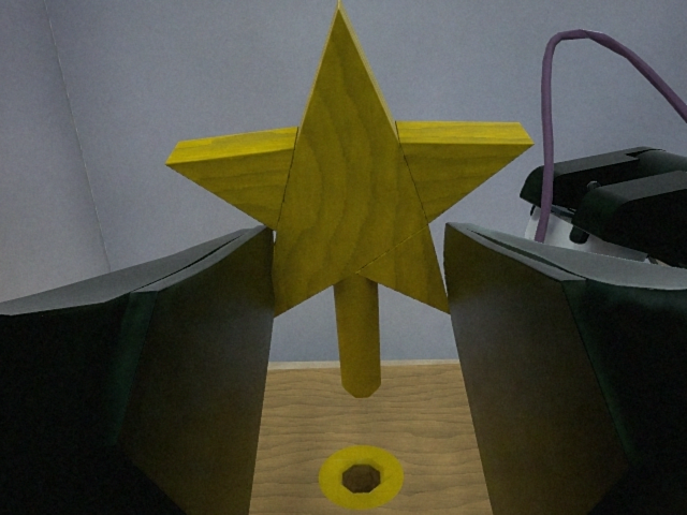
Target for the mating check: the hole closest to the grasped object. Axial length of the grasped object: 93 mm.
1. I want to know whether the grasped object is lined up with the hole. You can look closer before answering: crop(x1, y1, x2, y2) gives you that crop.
crop(210, 175, 550, 515)
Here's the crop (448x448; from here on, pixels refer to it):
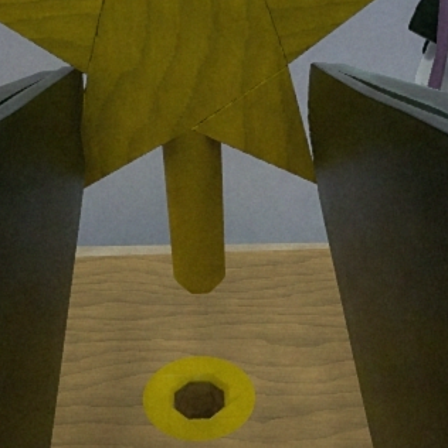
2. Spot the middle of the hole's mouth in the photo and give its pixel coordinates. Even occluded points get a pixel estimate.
(198, 395)
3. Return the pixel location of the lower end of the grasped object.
(199, 279)
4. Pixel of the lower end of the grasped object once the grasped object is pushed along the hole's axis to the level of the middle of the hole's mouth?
(206, 394)
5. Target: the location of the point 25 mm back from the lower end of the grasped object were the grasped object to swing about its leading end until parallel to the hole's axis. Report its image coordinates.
(193, 167)
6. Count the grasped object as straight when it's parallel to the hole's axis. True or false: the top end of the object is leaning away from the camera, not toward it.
False
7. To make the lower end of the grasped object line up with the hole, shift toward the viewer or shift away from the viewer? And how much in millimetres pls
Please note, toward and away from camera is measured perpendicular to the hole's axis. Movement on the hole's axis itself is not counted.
0.1 mm toward
